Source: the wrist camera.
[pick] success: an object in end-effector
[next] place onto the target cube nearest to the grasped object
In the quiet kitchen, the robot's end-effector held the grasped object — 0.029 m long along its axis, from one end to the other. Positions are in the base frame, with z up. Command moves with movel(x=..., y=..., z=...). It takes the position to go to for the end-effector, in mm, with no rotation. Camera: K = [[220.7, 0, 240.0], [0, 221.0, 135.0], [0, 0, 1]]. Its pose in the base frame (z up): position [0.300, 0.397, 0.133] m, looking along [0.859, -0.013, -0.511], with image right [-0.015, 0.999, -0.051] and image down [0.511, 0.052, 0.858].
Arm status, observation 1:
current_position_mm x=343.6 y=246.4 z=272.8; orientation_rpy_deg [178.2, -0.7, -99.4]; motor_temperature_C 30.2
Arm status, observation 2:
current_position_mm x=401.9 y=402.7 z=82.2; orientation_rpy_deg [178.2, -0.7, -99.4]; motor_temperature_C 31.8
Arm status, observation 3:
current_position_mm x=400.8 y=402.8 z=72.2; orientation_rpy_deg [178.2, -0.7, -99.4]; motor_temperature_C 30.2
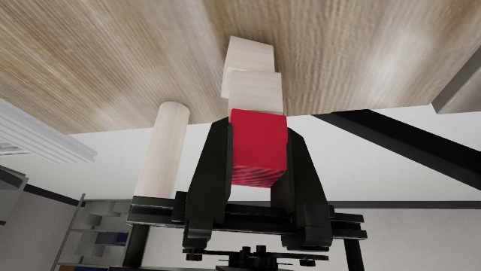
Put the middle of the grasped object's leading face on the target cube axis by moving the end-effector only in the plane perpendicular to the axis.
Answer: movel(x=406.7, y=403.3, z=72.2)
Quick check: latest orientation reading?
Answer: [178.2, -0.7, -99.4]
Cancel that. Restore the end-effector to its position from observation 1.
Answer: movel(x=343.6, y=246.4, z=272.8)
